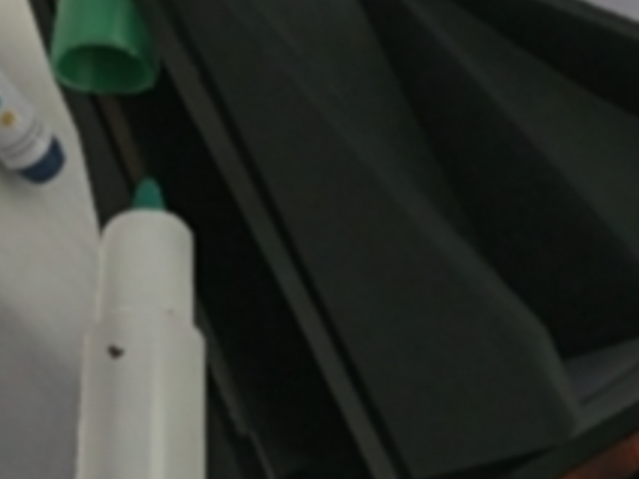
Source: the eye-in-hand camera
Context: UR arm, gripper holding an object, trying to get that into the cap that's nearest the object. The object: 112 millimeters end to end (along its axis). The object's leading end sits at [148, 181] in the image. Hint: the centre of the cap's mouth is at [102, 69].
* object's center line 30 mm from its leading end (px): [141, 447]
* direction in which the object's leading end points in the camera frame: [0.01, -0.83, 0.56]
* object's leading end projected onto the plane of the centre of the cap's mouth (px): [158, 83]
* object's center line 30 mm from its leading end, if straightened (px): [120, 458]
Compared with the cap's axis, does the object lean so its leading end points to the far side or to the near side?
far side
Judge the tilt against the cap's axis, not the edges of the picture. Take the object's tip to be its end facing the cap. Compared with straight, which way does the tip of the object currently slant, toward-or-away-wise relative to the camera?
Away from the camera
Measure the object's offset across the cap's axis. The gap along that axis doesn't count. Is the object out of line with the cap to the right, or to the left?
right
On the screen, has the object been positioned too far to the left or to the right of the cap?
It has been positioned too far to the right.
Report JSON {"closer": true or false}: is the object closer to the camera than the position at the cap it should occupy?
{"closer": false}
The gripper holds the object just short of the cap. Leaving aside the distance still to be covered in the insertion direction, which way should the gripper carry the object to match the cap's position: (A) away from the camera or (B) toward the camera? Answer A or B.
B
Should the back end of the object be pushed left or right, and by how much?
Left, 3°
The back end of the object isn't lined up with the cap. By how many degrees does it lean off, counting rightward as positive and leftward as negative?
+3°
